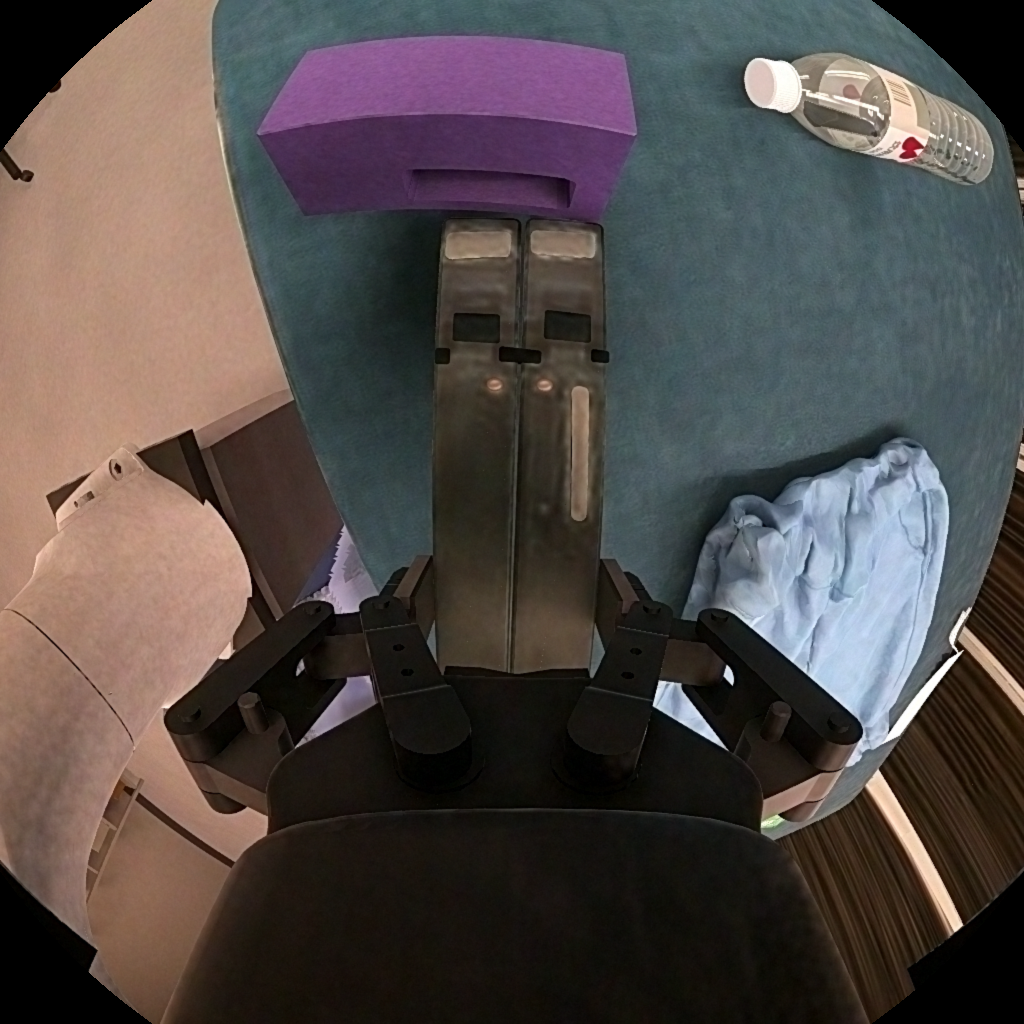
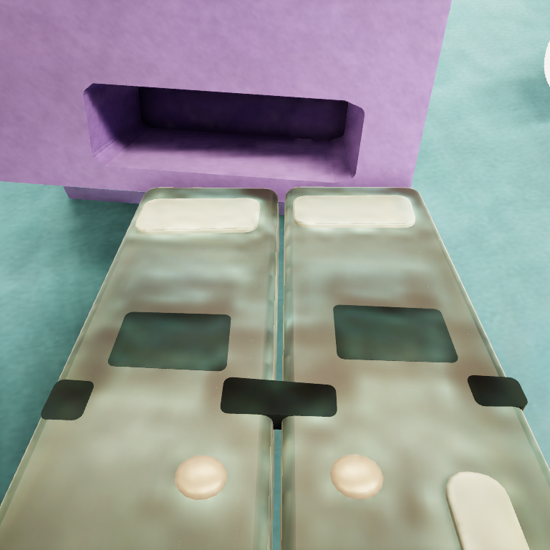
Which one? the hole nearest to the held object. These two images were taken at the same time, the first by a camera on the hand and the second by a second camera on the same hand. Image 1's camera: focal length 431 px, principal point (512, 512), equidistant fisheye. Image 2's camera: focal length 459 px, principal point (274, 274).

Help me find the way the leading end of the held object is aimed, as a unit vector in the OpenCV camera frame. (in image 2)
[0.02, -0.64, 0.77]
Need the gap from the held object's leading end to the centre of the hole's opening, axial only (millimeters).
5.1 mm
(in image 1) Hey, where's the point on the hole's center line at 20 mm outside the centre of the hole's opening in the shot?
(482, 229)
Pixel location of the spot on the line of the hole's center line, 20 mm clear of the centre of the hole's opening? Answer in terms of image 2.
(205, 164)
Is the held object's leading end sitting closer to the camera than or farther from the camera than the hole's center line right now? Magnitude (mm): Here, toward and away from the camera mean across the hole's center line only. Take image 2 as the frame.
Farther, 11.2 mm
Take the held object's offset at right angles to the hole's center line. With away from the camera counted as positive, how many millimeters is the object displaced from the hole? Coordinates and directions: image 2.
11.2 mm
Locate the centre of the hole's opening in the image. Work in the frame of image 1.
(488, 187)
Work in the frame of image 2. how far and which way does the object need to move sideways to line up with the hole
16.9 mm left
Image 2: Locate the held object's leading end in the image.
(281, 214)
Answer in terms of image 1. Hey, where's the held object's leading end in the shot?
(523, 225)
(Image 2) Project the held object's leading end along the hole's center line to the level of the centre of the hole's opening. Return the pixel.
(282, 205)
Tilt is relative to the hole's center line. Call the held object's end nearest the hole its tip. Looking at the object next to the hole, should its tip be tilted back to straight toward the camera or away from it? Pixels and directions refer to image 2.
Its tip should be tilted back away from the camera.
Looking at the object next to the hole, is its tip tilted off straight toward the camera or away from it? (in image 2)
Its tip is tilted off toward the camera.
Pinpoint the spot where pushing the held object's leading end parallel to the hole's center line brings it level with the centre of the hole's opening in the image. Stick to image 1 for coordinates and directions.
(523, 215)
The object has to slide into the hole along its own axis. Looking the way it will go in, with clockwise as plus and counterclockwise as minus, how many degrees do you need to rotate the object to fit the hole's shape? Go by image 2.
+4°
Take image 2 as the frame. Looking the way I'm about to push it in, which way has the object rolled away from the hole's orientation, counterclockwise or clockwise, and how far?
Counterclockwise, 4°.
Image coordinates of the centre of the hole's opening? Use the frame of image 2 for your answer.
(223, 135)
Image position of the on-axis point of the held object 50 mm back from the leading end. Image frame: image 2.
(277, 409)
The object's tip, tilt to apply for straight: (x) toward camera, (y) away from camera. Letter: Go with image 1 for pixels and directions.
y
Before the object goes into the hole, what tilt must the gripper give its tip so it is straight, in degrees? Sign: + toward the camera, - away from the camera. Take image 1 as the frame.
-8°
